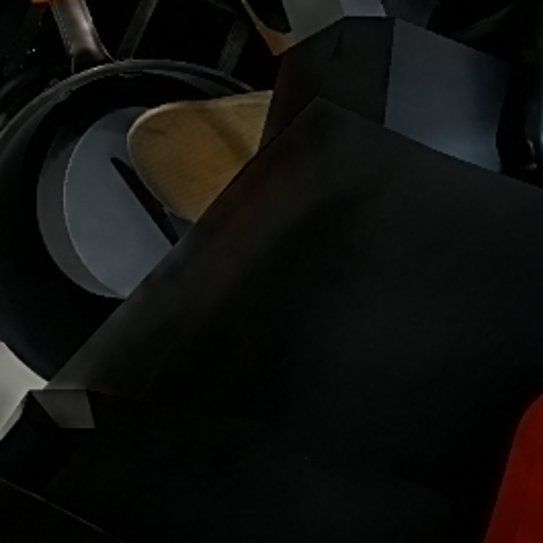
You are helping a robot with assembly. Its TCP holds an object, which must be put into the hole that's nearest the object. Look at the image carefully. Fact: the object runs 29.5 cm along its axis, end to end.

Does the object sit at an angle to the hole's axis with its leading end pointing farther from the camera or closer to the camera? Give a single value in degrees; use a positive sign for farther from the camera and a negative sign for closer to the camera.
1
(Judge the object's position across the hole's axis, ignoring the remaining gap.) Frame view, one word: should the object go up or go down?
down
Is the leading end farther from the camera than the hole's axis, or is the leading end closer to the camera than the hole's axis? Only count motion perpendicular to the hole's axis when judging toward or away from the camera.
Closer
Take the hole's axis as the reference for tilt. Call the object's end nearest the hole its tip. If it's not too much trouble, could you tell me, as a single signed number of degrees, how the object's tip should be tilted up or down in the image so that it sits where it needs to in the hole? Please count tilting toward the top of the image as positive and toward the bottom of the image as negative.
+8°
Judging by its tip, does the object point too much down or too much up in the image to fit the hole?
down
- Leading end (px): [150, 186]
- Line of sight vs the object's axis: 36°
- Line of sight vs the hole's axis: 35°
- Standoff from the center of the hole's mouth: 5.3 mm
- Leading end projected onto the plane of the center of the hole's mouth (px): [144, 187]
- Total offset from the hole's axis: 8.1 mm
